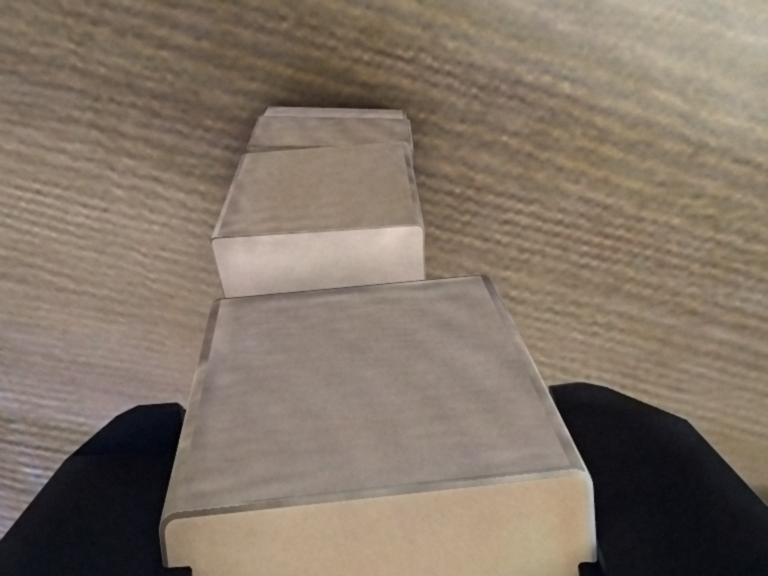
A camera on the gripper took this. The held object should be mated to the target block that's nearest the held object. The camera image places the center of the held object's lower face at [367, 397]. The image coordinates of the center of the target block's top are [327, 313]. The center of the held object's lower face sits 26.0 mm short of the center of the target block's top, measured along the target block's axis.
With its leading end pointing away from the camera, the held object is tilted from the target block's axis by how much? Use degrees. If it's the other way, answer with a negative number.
8
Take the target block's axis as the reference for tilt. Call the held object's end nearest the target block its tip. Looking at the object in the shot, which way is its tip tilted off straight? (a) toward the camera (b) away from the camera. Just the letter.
b
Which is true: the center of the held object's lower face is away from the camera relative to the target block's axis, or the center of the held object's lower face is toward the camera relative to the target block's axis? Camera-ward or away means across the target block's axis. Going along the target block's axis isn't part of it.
toward
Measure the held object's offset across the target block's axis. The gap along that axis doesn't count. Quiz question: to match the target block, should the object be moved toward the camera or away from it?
Away from it
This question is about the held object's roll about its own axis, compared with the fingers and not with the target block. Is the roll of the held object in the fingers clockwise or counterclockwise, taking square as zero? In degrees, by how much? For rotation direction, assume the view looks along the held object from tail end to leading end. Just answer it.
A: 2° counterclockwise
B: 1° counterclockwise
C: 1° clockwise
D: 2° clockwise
A
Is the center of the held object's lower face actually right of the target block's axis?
yes
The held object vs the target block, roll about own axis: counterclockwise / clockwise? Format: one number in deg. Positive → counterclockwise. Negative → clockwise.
2
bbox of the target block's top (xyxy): [207, 223, 431, 390]
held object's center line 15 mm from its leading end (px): [370, 486]
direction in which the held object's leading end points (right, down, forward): [-0.04, -0.44, 0.90]
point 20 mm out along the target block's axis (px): [318, 405]
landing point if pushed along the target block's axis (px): [370, 276]
